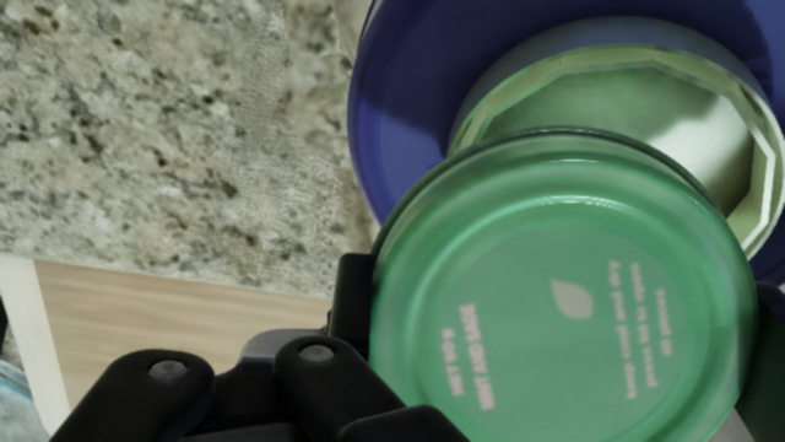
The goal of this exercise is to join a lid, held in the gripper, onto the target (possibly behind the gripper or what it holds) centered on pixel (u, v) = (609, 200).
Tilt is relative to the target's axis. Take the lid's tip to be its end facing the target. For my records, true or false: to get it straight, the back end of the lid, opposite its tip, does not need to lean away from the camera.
False

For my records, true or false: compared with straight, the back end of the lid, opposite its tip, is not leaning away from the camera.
True

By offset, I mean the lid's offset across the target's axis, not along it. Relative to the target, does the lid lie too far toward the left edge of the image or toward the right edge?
It lies too far toward the left edge.

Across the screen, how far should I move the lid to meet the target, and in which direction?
13 mm to the right

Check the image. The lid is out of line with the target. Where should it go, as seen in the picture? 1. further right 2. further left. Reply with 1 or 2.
1

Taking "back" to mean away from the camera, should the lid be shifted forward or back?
forward

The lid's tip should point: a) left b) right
b

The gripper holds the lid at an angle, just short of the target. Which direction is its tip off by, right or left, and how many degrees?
Left, 9 degrees
